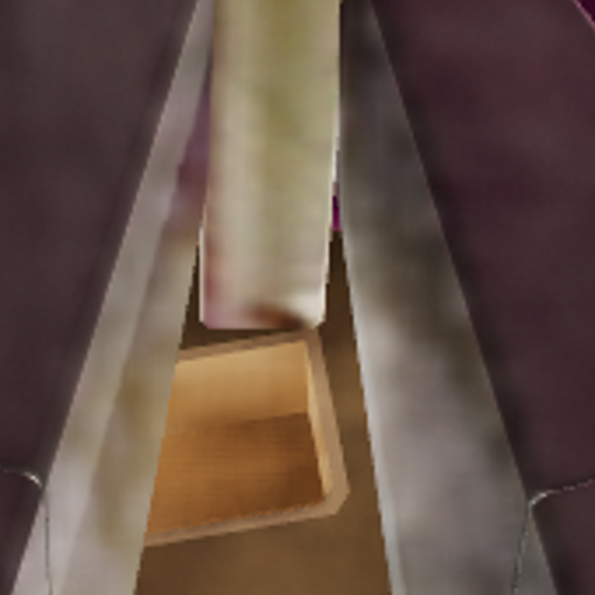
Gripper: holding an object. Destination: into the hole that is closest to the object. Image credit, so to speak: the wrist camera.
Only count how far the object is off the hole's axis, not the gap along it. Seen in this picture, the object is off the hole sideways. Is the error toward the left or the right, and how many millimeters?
Toward the right, 3.4 mm
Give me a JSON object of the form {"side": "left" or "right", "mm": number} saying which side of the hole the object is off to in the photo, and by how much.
{"side": "right", "mm": 3.4}
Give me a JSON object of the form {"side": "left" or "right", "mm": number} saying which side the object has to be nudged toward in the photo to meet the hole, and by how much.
{"side": "left", "mm": 3.4}
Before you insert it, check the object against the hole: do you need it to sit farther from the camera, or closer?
Closer
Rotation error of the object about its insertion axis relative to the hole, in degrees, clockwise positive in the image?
+8.8
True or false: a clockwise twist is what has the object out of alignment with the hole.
True
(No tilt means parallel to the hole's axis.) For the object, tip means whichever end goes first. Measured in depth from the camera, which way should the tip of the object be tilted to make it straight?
Away from the camera
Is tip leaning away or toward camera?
toward
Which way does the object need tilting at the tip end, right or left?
Right
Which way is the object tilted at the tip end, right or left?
Left
